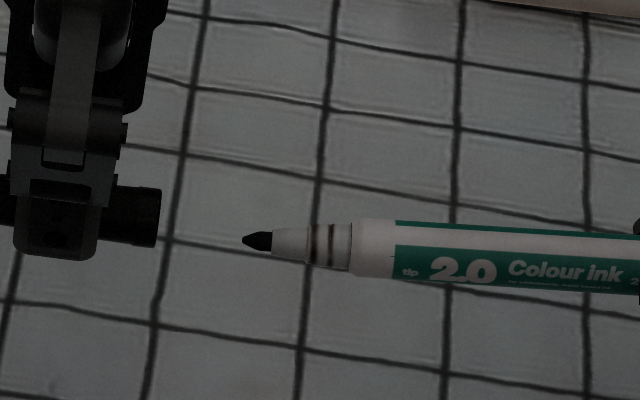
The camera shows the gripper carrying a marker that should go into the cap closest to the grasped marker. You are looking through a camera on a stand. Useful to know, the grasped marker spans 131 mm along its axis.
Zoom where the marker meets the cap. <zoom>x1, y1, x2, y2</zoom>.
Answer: <zoom>70, 80, 350, 360</zoom>
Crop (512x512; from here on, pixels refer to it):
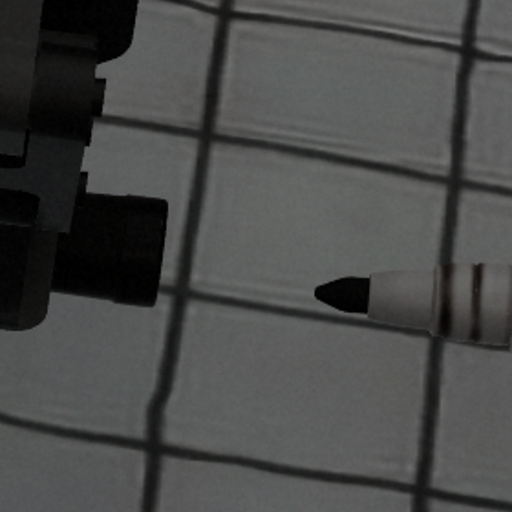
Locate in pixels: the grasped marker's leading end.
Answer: [314, 292]
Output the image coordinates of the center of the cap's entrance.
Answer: [161, 254]
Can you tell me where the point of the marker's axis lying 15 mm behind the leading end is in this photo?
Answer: [415, 298]
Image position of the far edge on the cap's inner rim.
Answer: [160, 254]
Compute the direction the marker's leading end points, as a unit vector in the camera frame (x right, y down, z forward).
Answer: [-1.00, -0.07, -0.05]
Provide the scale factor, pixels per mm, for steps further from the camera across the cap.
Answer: 0.2
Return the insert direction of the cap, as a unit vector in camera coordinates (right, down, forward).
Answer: [-0.99, -0.12, -0.09]
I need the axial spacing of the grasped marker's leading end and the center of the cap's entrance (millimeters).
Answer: 23.1 mm
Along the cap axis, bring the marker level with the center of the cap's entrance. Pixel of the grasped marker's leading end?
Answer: [159, 273]
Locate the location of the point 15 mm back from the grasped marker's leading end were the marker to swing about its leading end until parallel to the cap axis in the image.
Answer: [415, 304]
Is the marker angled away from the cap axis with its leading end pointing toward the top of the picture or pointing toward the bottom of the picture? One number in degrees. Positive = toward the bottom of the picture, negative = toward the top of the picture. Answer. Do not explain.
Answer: 3
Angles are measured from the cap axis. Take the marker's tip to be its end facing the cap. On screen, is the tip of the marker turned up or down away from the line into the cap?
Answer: down
